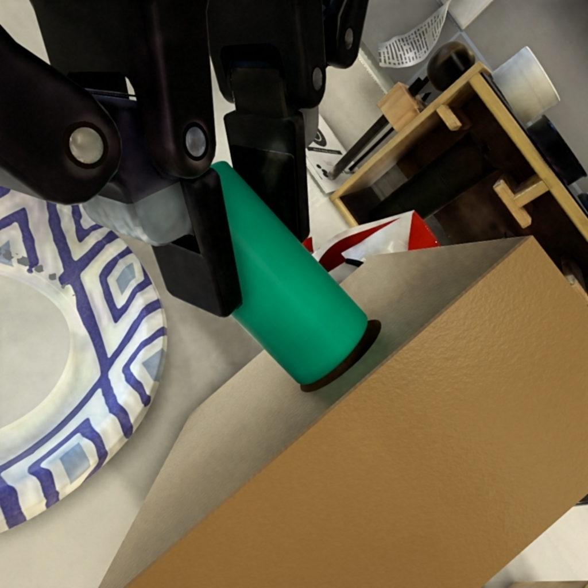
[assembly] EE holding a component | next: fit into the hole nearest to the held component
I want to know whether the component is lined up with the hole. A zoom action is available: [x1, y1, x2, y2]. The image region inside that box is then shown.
[220, 200, 500, 480]
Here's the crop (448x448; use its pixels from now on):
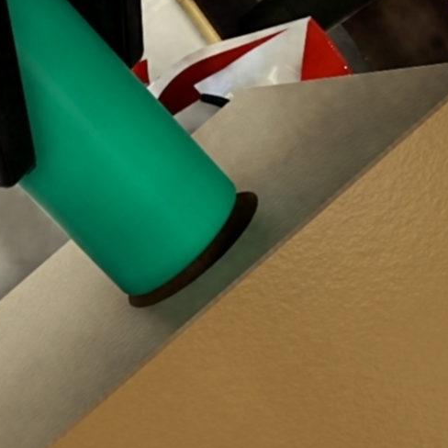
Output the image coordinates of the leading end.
[178, 237]
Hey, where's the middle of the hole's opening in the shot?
[191, 246]
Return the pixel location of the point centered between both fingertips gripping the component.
[42, 102]
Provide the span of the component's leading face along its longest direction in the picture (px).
155 px
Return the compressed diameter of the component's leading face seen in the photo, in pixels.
50 px
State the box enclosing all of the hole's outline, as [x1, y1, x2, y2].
[128, 191, 258, 307]
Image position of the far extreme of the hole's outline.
[176, 230]
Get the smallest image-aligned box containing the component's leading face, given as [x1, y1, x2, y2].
[122, 182, 238, 297]
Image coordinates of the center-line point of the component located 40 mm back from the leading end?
[31, 87]
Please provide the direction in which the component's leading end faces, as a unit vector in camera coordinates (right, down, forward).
[0.69, 0.71, 0.15]
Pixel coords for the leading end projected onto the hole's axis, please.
[183, 237]
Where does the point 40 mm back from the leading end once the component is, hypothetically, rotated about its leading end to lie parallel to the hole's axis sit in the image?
[41, 79]
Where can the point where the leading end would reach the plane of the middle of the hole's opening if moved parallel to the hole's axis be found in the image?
[186, 246]
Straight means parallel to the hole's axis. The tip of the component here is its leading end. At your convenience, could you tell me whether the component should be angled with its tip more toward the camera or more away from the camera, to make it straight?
Toward
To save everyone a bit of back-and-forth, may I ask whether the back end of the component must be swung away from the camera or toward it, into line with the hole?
Away
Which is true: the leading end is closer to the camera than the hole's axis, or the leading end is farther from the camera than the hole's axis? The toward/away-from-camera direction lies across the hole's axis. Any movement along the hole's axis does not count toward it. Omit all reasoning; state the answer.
farther
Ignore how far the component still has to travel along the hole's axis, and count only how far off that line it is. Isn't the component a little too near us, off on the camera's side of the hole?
No
